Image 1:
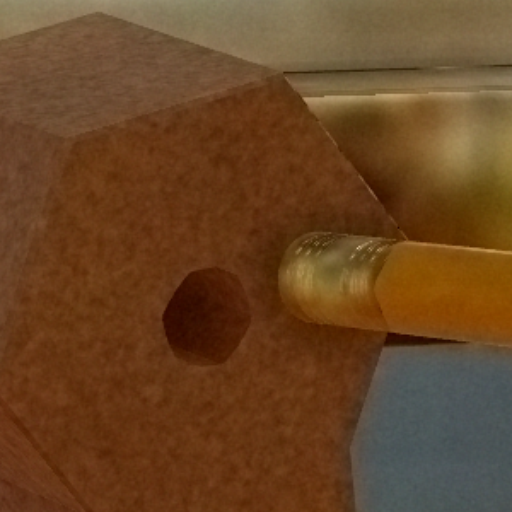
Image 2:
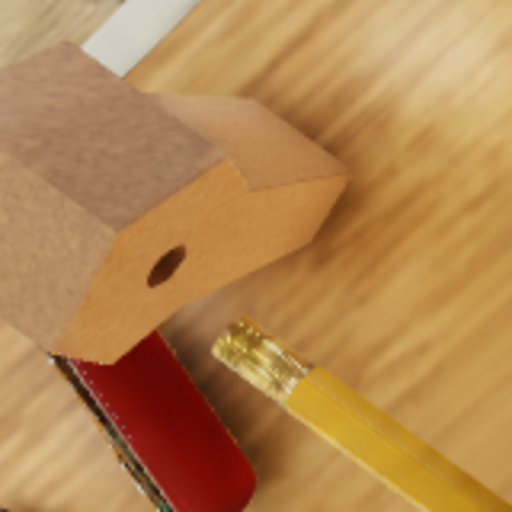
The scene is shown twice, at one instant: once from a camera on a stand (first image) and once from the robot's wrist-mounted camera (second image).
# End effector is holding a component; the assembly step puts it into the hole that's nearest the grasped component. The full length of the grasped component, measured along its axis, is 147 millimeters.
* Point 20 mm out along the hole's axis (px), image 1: (341, 368)
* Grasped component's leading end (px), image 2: (230, 335)

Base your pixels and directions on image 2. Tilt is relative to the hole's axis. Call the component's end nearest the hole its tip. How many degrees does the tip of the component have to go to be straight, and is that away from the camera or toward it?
7.9°, toward the camera

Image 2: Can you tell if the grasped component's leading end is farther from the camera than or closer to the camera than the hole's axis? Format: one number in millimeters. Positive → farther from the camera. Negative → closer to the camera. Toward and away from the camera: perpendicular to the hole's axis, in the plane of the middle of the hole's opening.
-6.3

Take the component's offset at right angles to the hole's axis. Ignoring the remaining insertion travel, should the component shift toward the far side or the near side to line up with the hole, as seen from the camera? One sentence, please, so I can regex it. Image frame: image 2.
It should shift toward the far side.
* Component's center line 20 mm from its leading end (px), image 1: (465, 292)
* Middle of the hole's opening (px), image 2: (167, 266)
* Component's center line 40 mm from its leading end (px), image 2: (453, 498)
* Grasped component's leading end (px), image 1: (315, 274)
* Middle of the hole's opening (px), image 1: (207, 317)
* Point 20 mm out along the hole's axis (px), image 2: (270, 341)
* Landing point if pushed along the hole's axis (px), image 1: (207, 235)
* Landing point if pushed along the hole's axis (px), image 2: (142, 270)

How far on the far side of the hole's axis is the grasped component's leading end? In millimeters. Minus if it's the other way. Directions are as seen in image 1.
-2.8
